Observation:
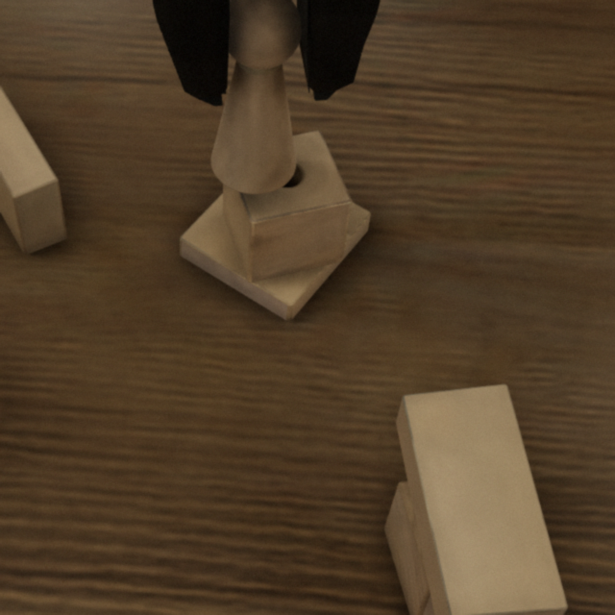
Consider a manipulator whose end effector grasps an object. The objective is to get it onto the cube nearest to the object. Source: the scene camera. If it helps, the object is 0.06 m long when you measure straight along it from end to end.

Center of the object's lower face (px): (253, 163)
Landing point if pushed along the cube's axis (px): (252, 182)
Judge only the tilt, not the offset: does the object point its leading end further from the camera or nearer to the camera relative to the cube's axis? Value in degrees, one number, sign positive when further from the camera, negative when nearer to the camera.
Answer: -1.2
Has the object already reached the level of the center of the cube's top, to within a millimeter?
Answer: No
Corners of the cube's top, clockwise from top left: (222, 148), (320, 128), (353, 201), (251, 223)
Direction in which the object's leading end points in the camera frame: [-0.08, 0.58, 0.81]
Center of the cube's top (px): (287, 174)
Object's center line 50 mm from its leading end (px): (261, 28)
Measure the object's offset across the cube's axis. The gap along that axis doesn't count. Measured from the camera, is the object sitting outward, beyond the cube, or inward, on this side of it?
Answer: Inward
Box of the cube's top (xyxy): [222, 128, 353, 223]
